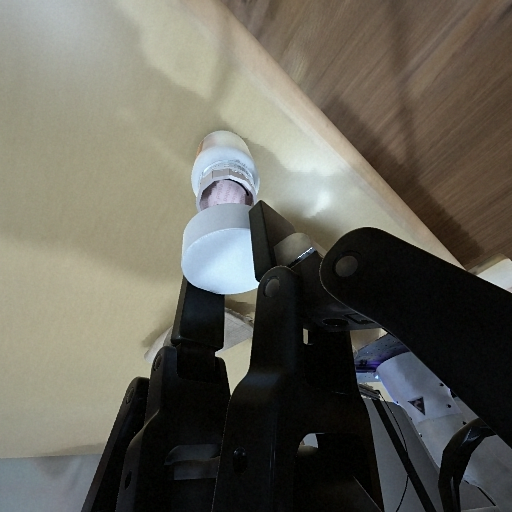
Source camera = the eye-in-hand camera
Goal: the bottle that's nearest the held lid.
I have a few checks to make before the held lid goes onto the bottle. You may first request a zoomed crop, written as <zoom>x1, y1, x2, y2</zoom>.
<zoom>170, 120, 340, 290</zoom>
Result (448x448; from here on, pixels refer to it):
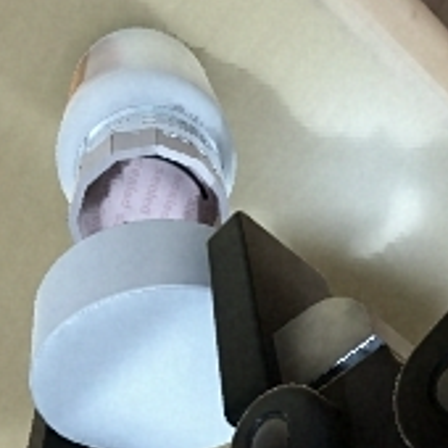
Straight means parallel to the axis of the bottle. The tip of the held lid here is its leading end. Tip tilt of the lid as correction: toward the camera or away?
As correction, the tip should be tilted 7.7° away from the camera.
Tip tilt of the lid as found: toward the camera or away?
As found, the tip is tilted 7.7° toward the camera.
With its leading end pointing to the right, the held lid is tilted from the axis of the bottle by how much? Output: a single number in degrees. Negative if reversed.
-1.5
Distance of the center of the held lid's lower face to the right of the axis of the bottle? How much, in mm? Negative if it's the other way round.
0
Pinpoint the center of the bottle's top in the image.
x=152, y=227
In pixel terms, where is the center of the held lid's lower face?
x=159, y=319
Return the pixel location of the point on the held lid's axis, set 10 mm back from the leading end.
x=164, y=358
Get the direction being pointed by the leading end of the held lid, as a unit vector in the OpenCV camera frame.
[-0.17, -0.73, 0.66]
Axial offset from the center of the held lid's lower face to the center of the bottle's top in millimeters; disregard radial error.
37 mm
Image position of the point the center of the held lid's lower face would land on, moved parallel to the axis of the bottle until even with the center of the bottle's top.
x=151, y=227
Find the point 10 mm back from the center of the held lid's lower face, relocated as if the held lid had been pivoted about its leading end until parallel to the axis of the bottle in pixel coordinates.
x=162, y=353
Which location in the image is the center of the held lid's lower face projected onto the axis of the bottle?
x=160, y=319
